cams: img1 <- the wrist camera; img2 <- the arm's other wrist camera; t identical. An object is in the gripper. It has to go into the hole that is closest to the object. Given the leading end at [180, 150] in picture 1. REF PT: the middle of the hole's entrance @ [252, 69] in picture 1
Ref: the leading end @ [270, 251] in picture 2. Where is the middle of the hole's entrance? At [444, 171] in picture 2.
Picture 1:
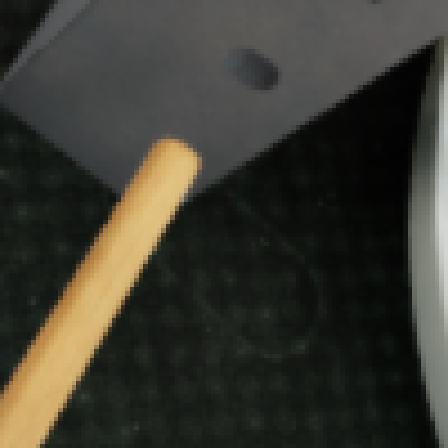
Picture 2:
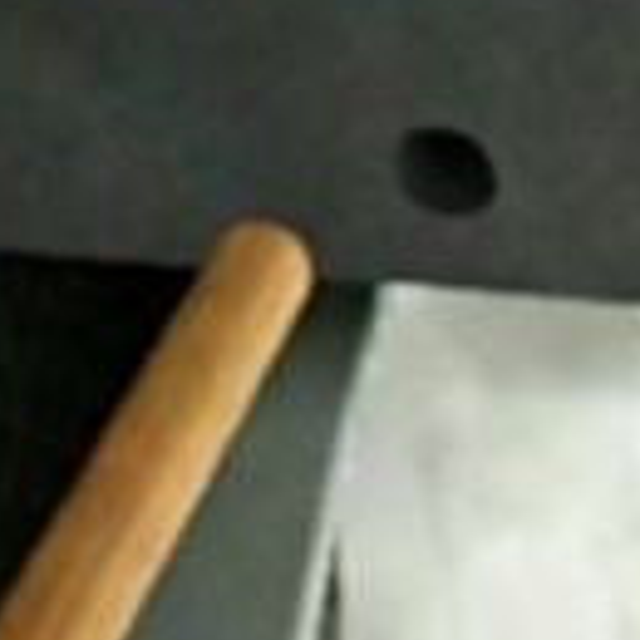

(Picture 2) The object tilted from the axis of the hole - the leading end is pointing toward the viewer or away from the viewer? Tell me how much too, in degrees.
toward, 0.2 degrees
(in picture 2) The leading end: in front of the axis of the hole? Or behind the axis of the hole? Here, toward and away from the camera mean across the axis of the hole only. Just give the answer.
behind
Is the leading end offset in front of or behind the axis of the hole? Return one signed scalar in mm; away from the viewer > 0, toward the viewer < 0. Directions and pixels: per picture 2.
3.6
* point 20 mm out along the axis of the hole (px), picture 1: [168, 208]
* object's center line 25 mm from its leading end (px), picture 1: [72, 332]
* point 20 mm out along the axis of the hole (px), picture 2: [326, 393]
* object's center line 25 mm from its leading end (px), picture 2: [98, 555]
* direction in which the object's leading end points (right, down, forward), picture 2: [0.39, -0.51, 0.76]
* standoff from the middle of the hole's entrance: 9.1 mm
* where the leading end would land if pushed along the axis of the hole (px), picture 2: [325, 157]
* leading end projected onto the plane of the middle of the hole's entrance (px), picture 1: [216, 90]
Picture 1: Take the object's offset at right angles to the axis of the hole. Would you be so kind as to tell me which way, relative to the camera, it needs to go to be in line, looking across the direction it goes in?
Toward the camera
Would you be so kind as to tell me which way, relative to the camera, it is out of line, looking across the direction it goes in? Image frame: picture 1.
Away from the camera
